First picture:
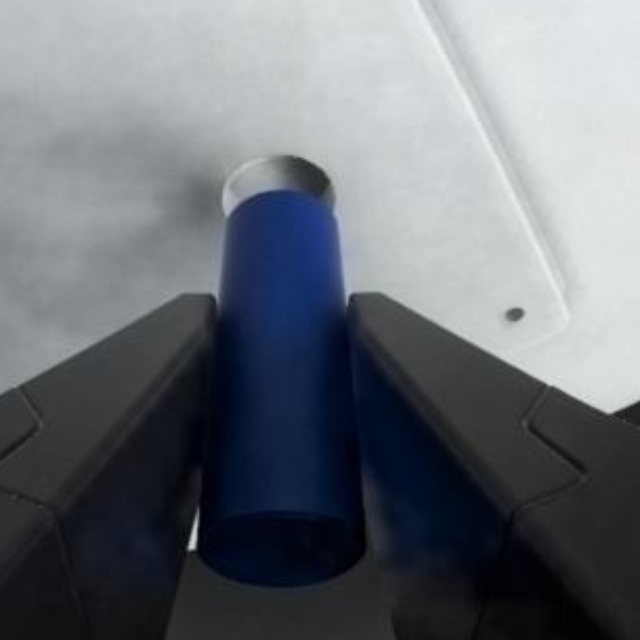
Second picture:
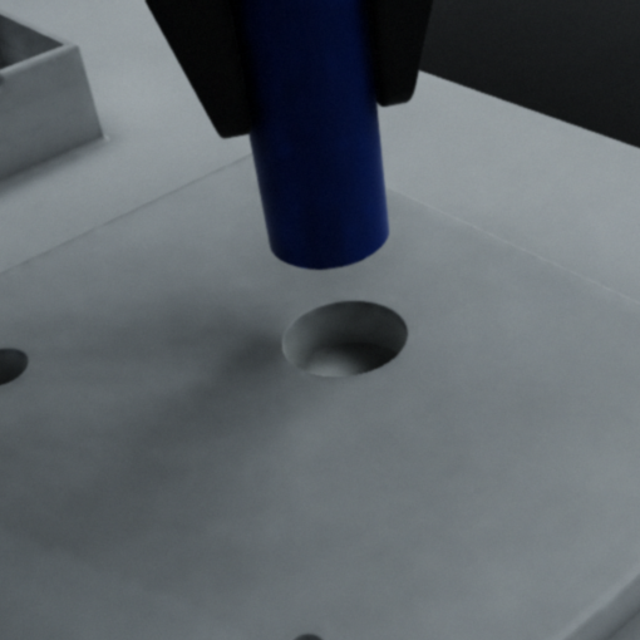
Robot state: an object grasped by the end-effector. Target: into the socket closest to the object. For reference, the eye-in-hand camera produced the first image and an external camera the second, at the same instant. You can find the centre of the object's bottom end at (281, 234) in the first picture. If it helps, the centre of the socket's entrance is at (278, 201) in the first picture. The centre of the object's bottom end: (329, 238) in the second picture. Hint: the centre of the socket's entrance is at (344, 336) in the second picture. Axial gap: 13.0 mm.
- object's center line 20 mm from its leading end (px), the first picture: (281, 339)
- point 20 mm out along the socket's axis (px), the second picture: (327, 208)
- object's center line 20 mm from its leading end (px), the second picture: (309, 93)
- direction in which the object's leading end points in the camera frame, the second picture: [0.11, 0.74, 0.66]
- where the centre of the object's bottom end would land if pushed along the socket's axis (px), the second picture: (340, 318)
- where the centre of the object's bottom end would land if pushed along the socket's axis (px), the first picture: (280, 179)
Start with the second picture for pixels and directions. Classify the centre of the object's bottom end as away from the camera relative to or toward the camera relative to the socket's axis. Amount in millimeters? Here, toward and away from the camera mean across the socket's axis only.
away, 4 mm
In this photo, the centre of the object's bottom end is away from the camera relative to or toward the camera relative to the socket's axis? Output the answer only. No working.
away
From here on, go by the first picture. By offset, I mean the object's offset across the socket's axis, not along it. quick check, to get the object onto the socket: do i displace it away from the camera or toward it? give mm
away from the camera, 4 mm
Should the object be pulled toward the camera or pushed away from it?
pushed
